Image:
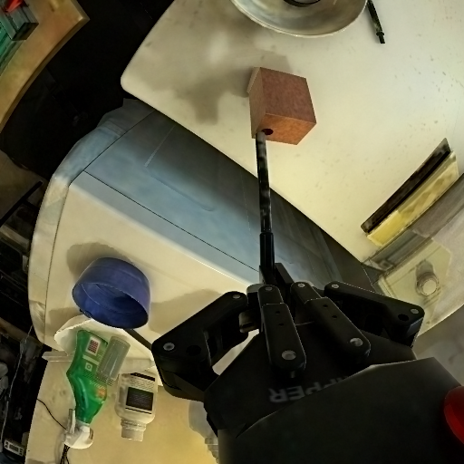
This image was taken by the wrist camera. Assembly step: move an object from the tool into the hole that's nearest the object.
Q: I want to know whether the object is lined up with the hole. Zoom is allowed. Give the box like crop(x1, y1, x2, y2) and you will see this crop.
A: crop(200, 100, 300, 200)
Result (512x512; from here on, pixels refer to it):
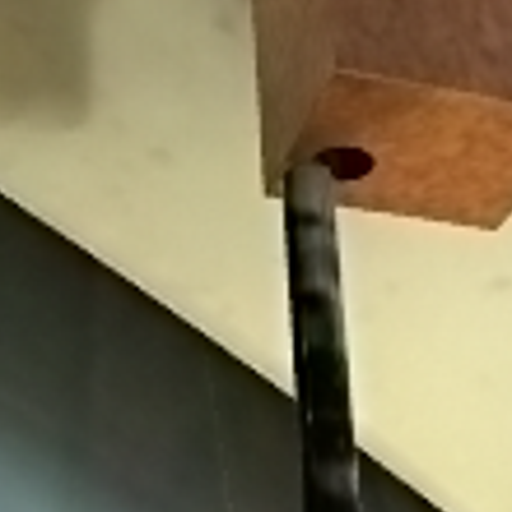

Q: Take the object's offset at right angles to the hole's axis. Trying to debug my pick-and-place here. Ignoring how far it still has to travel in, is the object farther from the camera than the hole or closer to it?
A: Closer

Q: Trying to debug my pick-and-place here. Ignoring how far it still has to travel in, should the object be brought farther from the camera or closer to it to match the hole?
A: Farther

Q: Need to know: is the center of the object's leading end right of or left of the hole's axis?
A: left

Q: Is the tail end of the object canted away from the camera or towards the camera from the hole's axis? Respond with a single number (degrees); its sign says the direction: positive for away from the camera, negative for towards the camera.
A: 0
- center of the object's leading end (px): (306, 171)
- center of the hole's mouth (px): (342, 164)
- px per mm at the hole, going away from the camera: 3.2
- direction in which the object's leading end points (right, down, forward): [-0.02, -0.99, 0.16]
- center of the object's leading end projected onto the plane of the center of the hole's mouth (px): (304, 152)
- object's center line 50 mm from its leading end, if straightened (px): (324, 454)
